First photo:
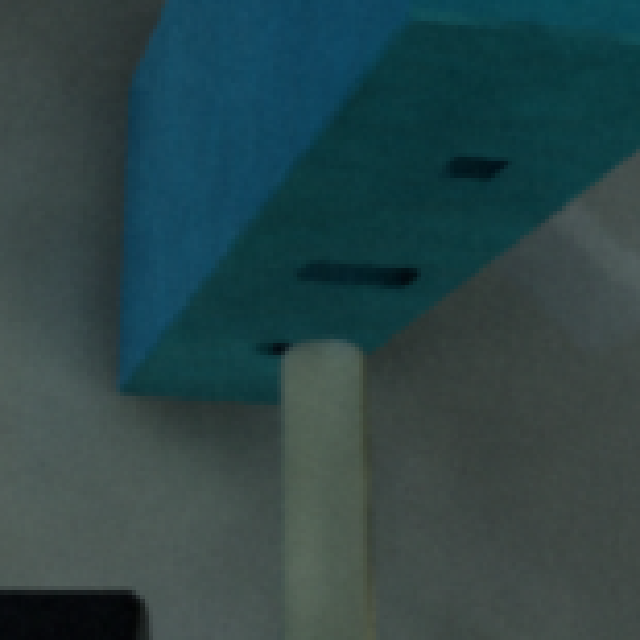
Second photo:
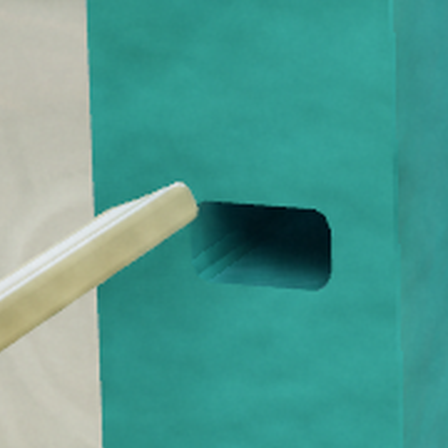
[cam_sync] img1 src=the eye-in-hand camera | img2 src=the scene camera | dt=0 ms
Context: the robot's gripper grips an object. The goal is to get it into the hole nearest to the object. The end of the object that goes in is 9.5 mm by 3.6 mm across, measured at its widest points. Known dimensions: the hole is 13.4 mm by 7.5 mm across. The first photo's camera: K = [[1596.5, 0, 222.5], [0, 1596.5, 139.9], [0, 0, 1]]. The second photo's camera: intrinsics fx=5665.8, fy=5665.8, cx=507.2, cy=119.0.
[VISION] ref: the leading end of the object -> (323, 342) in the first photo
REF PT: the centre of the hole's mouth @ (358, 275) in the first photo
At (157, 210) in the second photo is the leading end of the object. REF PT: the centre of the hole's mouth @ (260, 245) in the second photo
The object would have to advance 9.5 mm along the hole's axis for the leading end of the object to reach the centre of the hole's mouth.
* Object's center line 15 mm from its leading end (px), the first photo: (325, 483)
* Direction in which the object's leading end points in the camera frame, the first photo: [0.01, -0.93, 0.37]
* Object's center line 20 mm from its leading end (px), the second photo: (65, 271)
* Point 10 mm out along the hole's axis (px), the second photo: (218, 276)
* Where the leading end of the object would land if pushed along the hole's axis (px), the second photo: (198, 182)
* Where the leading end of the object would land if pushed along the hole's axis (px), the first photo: (322, 257)

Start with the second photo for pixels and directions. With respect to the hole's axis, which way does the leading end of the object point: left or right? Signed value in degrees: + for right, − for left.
0

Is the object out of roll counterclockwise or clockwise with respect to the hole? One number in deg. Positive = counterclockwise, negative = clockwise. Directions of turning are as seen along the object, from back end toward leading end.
24

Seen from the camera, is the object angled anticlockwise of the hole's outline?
Yes

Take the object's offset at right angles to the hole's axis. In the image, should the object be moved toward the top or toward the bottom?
Bottom

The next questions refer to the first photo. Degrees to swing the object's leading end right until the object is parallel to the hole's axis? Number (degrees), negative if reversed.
0
